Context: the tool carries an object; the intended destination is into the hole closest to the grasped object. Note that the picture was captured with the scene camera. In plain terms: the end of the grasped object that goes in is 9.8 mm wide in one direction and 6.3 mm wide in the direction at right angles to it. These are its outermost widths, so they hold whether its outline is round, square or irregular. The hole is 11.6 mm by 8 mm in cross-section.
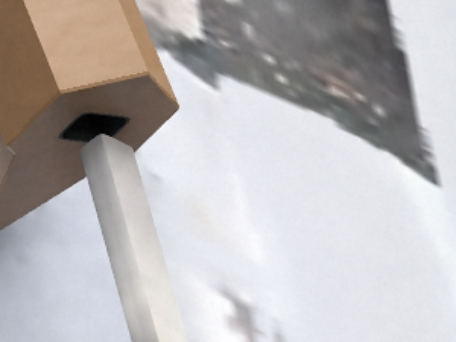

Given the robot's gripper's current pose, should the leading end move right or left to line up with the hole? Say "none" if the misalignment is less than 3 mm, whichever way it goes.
none

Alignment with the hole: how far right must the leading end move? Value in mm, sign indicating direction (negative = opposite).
-0.6

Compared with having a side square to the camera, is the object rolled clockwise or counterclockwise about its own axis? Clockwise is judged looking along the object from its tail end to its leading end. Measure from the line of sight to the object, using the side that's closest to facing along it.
counterclockwise

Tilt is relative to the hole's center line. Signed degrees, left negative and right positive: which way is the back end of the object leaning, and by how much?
-5°

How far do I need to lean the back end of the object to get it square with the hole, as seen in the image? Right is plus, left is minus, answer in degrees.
5°

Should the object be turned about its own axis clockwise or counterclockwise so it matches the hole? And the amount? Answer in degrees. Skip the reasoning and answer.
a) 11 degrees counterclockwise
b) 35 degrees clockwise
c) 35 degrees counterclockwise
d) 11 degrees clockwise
a

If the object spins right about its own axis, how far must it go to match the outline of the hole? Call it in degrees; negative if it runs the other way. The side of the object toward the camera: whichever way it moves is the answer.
-11

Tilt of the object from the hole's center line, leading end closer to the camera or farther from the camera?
farther

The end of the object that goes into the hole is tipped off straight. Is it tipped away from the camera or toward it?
away

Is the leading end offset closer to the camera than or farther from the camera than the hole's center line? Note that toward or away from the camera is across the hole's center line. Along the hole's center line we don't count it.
farther

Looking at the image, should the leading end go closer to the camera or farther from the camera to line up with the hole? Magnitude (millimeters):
1.6 mm closer
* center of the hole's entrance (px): (94, 128)
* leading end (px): (105, 148)
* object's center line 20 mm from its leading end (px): (128, 227)
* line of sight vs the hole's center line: 61 degrees
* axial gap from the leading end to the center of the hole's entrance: 4.0 mm
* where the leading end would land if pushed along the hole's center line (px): (98, 130)
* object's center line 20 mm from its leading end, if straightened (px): (142, 237)
